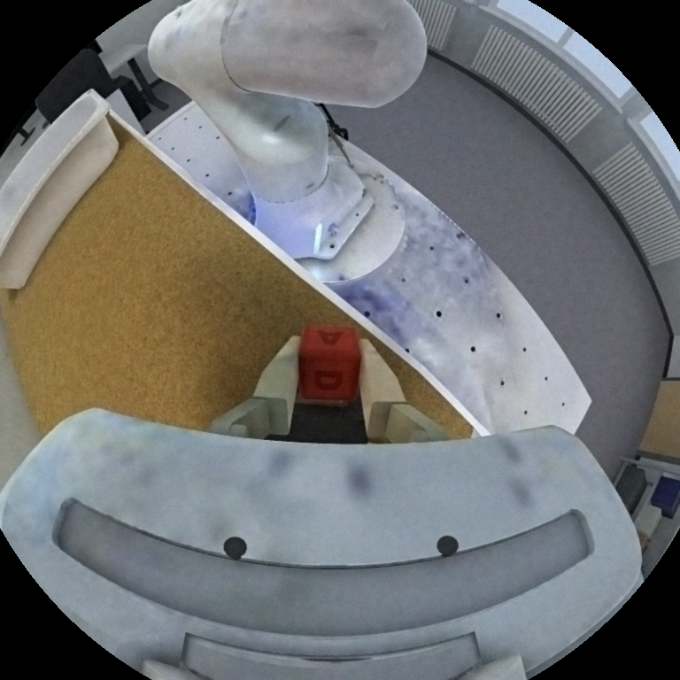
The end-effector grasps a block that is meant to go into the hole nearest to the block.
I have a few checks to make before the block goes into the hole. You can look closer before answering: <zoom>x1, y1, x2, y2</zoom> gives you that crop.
<zoom>260, 300, 430, 470</zoom>
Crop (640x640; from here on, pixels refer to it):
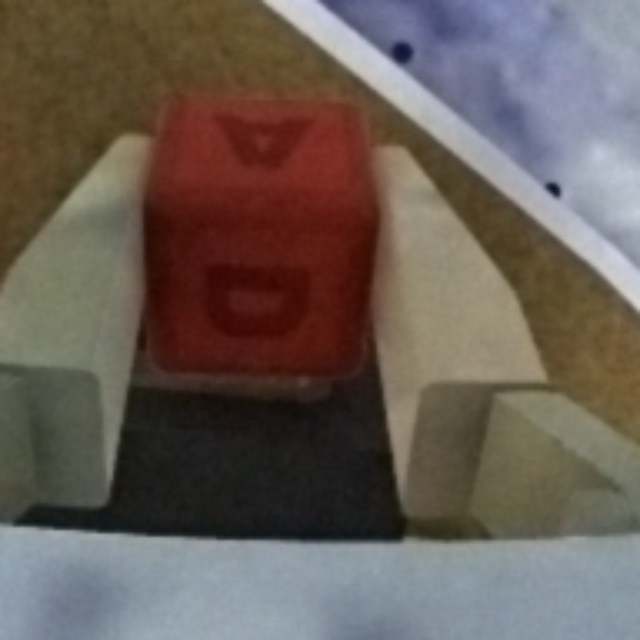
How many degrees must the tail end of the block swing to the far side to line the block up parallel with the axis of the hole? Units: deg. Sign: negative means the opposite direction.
+10
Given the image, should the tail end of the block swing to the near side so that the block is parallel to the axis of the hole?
No
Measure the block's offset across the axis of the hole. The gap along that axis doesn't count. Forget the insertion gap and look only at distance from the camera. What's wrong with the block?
Too close to the camera.
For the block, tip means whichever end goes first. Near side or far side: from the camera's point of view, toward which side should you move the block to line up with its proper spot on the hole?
Far side
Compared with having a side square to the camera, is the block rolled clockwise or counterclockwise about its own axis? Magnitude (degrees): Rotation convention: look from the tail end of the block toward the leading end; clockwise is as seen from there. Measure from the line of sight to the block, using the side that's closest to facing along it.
Counterclockwise, 1°
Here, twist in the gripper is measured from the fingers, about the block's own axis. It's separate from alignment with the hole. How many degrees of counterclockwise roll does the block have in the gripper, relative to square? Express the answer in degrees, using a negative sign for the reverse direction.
0
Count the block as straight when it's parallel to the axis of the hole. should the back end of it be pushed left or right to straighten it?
right
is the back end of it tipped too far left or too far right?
left
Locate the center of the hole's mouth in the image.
[203, 320]
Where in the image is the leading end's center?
[256, 316]
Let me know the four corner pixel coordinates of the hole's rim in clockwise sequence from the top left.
[115, 261], [309, 280], [312, 391], [78, 367]
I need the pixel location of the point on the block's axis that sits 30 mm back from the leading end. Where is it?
[262, 166]
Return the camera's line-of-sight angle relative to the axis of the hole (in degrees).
59°
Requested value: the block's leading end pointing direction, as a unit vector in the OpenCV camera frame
[-0.06, 0.86, 0.50]
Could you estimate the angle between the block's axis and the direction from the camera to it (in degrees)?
50°
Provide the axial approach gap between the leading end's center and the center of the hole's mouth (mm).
9 mm
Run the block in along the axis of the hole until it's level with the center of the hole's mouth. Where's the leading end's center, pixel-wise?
[251, 360]
